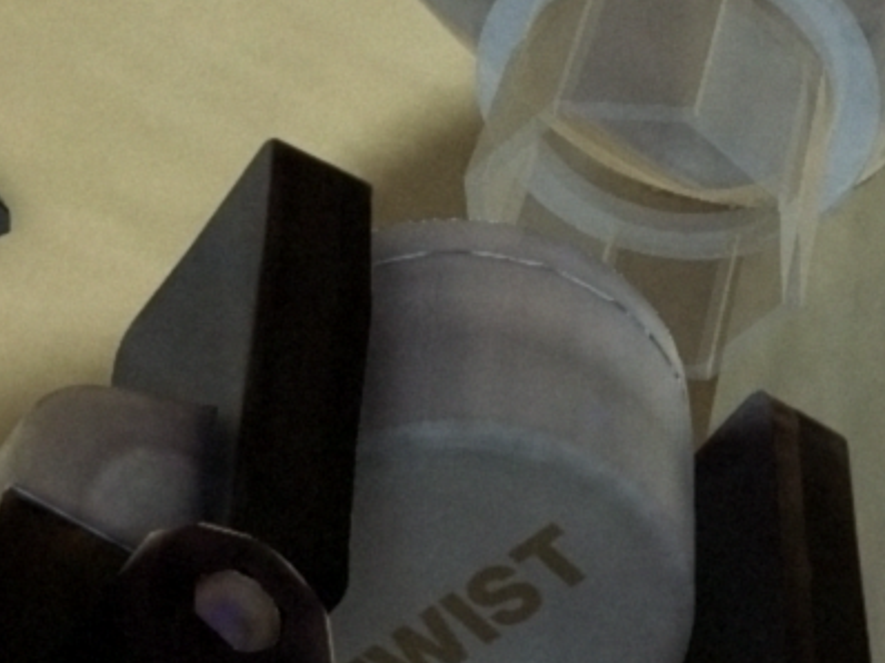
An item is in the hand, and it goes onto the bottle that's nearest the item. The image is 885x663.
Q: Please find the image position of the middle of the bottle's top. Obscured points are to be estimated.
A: (632, 243)
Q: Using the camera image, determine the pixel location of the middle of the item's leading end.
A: (453, 415)
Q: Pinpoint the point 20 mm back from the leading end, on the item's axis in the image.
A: (456, 612)
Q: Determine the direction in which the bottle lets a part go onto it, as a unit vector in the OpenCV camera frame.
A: [0.21, -0.50, 0.84]
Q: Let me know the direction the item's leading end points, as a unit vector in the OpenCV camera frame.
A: [-0.02, -0.46, 0.89]
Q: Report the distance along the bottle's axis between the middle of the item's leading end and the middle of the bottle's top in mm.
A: 22.6 mm
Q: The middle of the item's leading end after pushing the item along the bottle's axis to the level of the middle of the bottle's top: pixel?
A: (518, 221)
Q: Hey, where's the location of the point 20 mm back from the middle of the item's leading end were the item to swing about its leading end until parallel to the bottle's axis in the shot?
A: (383, 621)
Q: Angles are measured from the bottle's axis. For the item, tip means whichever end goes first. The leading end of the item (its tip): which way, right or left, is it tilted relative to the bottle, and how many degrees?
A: Left, 12°
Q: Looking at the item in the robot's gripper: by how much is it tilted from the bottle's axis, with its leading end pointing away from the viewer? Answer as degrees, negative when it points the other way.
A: 6
